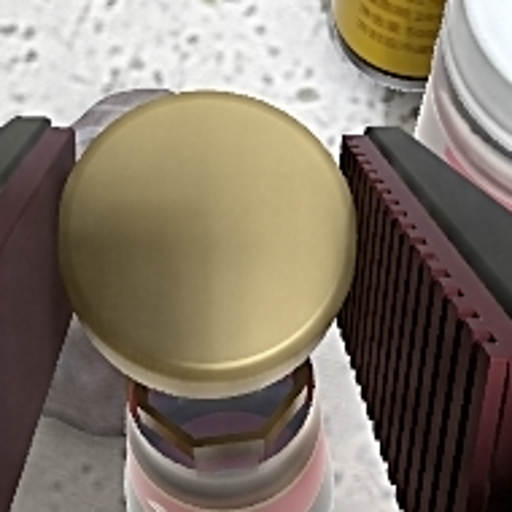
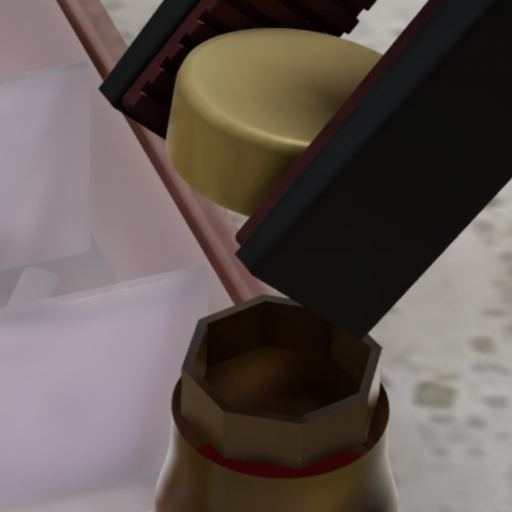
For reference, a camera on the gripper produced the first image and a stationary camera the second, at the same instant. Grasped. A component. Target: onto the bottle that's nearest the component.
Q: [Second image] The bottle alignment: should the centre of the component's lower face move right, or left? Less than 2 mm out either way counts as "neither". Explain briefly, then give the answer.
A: Bottom at (290, 163), bottle at (282, 357)
Gap along the axis ≈ 33.7 mm
Pushed straight on, it lands at (282, 358)
Its miss has a component of 0.3 px right
Scale that way ≈ 7.23 px/mm
Offset = 0.3 / 7.23 = 0.0 mm
=> neither
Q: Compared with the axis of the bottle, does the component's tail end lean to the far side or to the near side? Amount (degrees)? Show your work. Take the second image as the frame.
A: If it were straight, the component would be seen about 53° from end-on
It's seen about 61° from end-on
Its tail end leans 61 - 53 = 8° to the far side, so its bottom points to the near side
=> far side, 8 degrees
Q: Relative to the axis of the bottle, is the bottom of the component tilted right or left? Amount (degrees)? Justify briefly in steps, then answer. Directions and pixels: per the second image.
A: Bottom at (290, 163)
10 mm back along its center line: (301, 97)
If it were straight, that would be at (293, 102)
The difference has a component of 8.8 px right
At about 7.68 px/mm, that's 8.8 / 7.68 = 1.1 mm
Its tail end leans asin(1.1 / 10) = 6° that way, so its bottom points left
=> left, 6 degrees
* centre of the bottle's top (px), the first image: (218, 362)
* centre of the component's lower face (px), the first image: (206, 262)
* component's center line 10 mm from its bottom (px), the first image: (207, 234)
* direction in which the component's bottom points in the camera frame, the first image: [-0.03, 0.15, 0.99]
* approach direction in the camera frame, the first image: [0.03, 0.31, 0.95]
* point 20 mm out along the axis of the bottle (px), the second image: (286, 244)
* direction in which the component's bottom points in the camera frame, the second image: [-0.11, 0.83, 0.55]
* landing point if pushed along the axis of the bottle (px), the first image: (216, 361)
